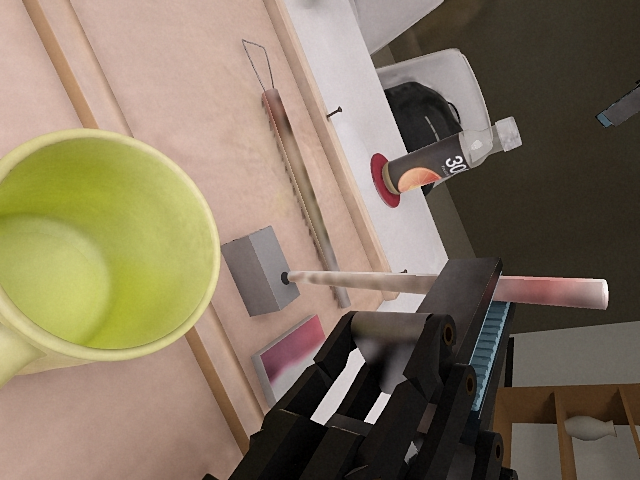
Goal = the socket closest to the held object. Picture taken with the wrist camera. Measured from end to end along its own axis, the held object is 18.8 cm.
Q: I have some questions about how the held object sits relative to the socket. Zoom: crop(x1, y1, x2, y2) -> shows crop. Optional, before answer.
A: crop(260, 230, 360, 330)
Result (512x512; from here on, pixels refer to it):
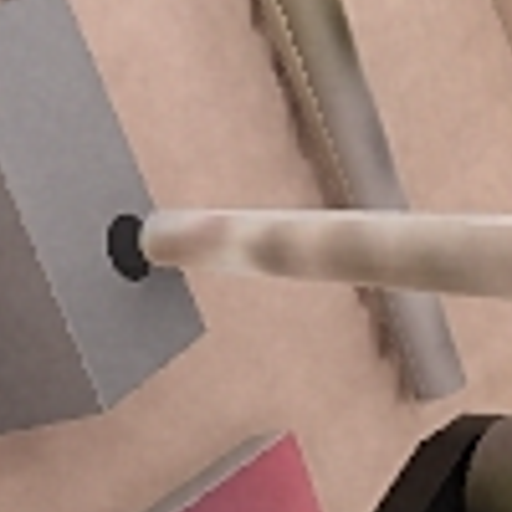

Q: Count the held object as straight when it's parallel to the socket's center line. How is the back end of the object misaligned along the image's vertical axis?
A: Tilted down

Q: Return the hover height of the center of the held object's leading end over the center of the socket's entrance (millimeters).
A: 6.9 mm

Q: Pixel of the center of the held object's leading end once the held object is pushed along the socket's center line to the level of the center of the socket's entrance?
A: (128, 247)

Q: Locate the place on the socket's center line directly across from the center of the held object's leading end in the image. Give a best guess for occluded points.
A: (166, 237)

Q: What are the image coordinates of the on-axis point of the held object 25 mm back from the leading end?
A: (275, 244)

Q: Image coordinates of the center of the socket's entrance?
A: (130, 247)

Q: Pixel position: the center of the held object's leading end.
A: (163, 237)

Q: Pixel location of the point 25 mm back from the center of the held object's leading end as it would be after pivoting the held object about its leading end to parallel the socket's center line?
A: (299, 201)

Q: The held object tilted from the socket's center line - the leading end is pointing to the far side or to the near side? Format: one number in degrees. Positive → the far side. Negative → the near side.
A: +15

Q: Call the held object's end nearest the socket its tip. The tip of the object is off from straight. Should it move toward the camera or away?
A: toward
